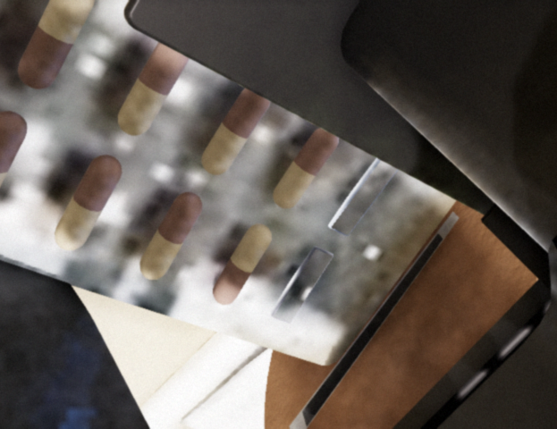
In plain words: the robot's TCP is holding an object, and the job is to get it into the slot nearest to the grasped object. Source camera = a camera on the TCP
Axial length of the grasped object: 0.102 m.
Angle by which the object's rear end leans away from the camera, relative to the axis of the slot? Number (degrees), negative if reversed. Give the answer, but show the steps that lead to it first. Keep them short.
If it were straight, the object would be seen about 54° from end-on
It's seen about 50° from end-on
Its rear end leans 54 - 50 = 4° toward the camera, so its leading end points away from the camera
Final answer: -4

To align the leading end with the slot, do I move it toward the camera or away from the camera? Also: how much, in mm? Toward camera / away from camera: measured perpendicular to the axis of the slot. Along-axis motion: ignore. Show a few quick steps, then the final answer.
Leading end at [399, 275], slot at [369, 333]
Gap along the axis ≈ 2.2 mm
Pushed straight in, it lands at [406, 278]
Its miss has a component of 12.2 px toward the camera
Scale that way ≈ 2.44 px/mm
Offset = 12.2 / 2.44 = 5.0 mm
Final answer: away, 5.0 mm

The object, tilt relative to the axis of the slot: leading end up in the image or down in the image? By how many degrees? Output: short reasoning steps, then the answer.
Leading end at [399, 275]
50 mm back along its center line: [221, 191]
If it were straight, that would be at [217, 187]
The difference has a component of 3.5 px down in the image
At about 5.01 px/mm, that's 3.5 / 5.01 = 0.7 mm
Its rear end leans asin(0.7 / 50) = 1° that way, so its leading end points up in the image
Final answer: up, 1°

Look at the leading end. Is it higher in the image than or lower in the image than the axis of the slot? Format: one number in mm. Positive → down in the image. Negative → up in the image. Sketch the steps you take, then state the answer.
Leading end at [399, 275], slot at [369, 333]
Gap along the axis ≈ 2.2 mm
Pushed straight in, it lands at [406, 278]
Its miss has a component of 65.8 px up in the image
Scale that way ≈ 4.09 px/mm
Offset = 65.8 / 4.09 = 16.1 mm
Final answer: -16.1
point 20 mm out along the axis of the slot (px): [304, 307]
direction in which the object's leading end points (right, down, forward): [0.77, 0.38, 0.51]
